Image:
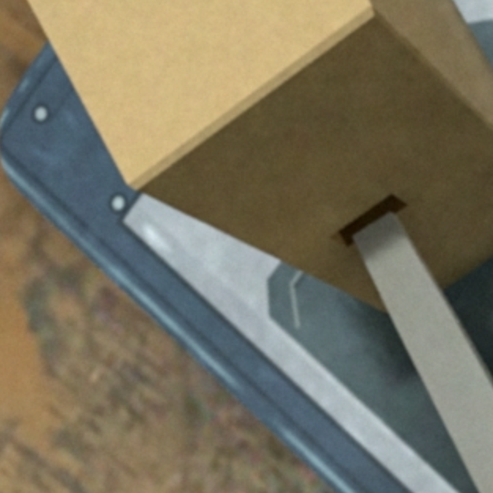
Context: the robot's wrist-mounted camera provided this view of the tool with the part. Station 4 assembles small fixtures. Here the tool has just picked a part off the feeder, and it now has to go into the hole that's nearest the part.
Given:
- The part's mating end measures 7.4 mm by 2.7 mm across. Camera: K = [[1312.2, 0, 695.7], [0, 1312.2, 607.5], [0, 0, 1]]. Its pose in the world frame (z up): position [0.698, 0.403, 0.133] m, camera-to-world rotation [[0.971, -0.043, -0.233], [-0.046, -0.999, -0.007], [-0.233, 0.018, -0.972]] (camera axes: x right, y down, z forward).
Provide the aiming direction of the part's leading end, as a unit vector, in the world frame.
[-0.44, 0.90, 0.05]
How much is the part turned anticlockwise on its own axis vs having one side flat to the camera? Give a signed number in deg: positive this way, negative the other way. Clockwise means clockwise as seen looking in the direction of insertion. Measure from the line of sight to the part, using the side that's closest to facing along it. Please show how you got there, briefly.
Across its leading end, its midline runs from [355, 238] to [393, 213]
Square to the camera, that would run from [353, 236] to [395, 215]
So it's rolled about 14° anticlockwise
So: 14
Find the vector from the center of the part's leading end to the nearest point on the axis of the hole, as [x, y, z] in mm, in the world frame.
[-0.1, -0.1, 0.5]
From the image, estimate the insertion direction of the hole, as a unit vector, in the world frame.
[-0.47, 0.88, 0.00]
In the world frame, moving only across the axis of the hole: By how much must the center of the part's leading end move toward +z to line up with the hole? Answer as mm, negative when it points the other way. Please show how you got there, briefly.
Move to the right ≈ -0.3 mm, along [0.85, 0.45, -0.28]
Move further from the camera ≈ -0.5 mm, along [-0.25, -0.13, -0.96]
z: -0.3 × -0.28 + -0.5 × -0.96 = 0.6 mm
So: 0.6
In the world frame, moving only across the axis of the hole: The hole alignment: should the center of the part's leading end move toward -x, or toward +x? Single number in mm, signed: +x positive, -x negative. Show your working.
Move to the right ≈ -0.3 mm, along [0.85, 0.45, -0.28]
Move further from the camera ≈ -0.5 mm, along [-0.25, -0.13, -0.96]
x: -0.3 × 0.85 + -0.5 × -0.25 = -0.1 mm
So: -0.1
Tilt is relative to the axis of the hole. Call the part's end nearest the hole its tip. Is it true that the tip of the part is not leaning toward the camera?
No
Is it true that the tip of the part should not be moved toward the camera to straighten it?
Yes
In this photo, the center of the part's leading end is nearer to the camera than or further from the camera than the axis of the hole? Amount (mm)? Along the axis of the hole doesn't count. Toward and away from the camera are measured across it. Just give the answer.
further, 0.5 mm
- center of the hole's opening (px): [369, 221]
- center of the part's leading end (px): [374, 225]
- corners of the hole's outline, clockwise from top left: [328, 237], [391, 193], [408, 205], [347, 247]
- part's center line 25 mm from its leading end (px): [471, 404]
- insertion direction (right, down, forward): [-0.49, -0.86, 0.10]
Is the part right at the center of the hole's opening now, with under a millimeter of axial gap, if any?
yes
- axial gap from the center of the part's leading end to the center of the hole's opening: 0.6 mm
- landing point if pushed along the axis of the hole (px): [371, 221]
